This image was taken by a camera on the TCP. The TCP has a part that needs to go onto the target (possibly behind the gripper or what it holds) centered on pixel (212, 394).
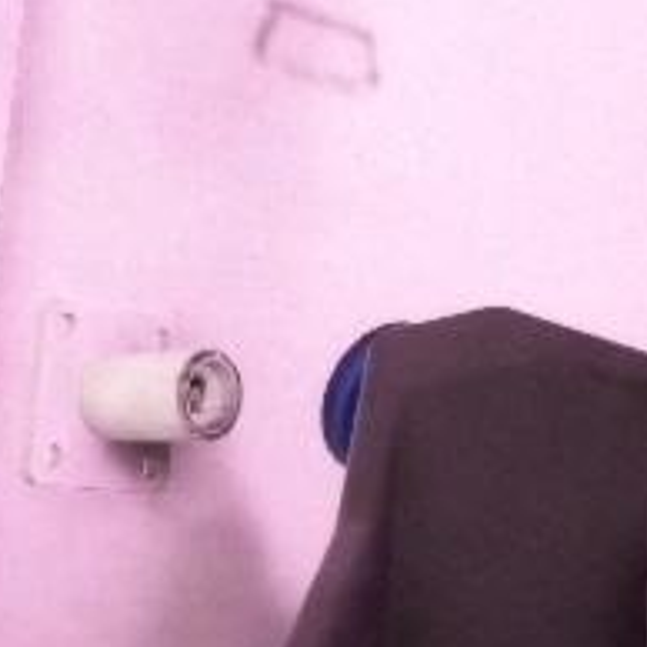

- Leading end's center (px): (382,395)
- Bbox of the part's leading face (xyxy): [317, 319, 444, 472]
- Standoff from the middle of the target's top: 21.7 mm
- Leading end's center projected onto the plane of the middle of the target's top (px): (214,398)
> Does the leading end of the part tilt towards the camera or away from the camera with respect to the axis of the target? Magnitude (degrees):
Away, 9°
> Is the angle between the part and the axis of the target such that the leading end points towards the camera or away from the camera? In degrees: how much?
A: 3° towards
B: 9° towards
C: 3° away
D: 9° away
D
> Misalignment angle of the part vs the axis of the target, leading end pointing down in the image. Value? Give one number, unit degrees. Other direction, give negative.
-21
